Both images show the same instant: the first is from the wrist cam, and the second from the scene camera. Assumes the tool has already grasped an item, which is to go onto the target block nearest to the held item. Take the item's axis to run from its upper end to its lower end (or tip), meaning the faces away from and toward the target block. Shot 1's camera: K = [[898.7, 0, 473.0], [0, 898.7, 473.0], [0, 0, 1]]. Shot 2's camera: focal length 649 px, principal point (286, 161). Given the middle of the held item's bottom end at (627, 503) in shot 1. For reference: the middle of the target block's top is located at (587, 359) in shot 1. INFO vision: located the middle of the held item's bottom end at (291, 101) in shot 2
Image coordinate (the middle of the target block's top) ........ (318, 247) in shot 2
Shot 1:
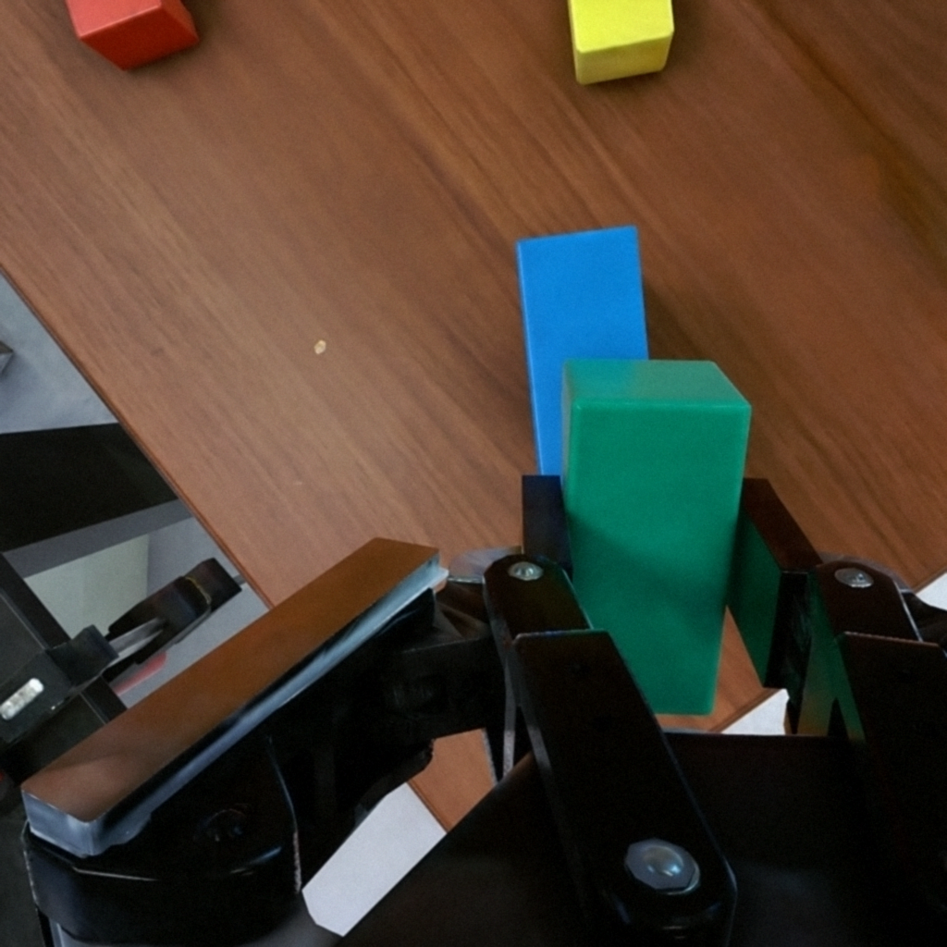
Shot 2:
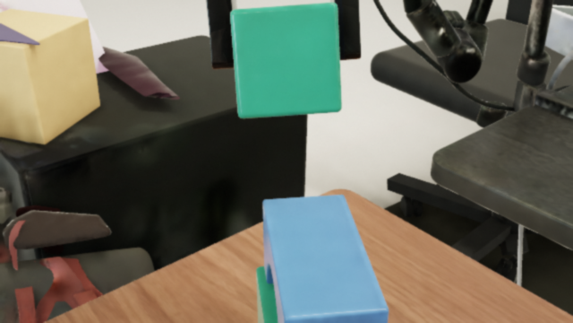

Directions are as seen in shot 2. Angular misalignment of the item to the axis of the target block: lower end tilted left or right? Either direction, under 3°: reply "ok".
Right

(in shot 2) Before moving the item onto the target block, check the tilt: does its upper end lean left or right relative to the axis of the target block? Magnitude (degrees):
Left, 5°

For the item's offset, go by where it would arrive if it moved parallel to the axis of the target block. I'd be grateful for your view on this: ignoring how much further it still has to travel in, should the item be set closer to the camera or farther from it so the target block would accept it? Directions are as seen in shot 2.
closer

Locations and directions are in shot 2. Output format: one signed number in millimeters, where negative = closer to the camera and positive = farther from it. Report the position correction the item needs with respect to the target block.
-29.3

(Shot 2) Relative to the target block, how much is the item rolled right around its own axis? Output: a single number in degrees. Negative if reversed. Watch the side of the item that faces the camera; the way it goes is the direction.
-8

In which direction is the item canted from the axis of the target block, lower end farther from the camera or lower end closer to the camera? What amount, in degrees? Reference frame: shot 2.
Closer, 15°

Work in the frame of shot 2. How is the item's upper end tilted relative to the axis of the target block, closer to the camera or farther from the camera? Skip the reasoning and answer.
Farther
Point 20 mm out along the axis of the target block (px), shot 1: (589, 357)
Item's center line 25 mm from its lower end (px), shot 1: (645, 558)
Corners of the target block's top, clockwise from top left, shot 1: (514, 238), (638, 223), (660, 480), (538, 491)
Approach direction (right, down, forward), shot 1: [0.11, -0.09, 0.99]
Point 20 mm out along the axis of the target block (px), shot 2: (320, 191)
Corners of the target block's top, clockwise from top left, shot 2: (261, 198), (344, 192), (391, 310), (283, 319)
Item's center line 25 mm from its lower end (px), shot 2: (285, 21)
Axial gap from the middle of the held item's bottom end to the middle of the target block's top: 35.7 mm
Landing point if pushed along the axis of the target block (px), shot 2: (290, 196)
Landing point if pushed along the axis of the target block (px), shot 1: (618, 484)

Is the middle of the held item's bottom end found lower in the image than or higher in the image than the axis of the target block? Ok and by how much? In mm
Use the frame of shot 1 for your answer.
Lower, 29.8 mm

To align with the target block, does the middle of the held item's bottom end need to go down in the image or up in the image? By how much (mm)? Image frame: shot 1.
Up, 29.8 mm
